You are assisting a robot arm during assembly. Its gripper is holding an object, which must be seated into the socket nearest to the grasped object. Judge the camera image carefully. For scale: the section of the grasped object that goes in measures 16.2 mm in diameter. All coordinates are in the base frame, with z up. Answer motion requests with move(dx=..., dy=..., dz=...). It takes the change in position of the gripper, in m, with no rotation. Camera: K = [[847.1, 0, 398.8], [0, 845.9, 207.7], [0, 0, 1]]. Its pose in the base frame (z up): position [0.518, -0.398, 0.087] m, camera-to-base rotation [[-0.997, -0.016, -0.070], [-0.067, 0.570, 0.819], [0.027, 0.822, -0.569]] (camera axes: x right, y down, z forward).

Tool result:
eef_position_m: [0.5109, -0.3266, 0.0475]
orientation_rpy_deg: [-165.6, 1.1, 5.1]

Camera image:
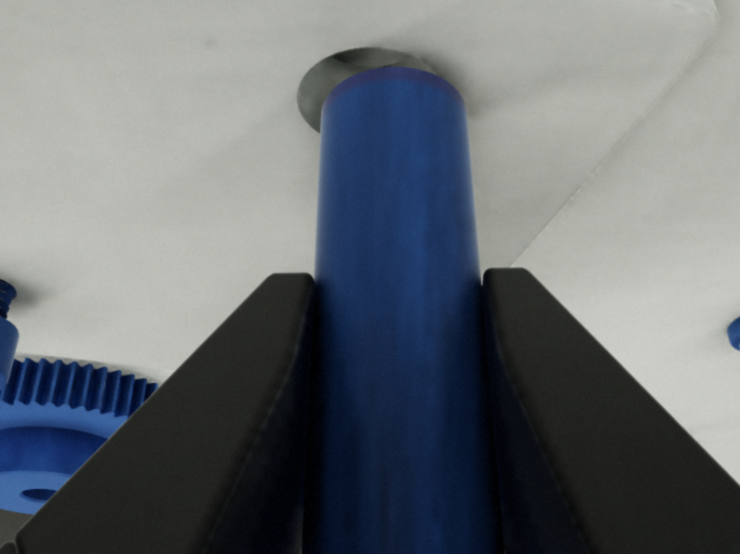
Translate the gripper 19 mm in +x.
move(dx=0.0190, dy=0.0000, dz=0.0000)
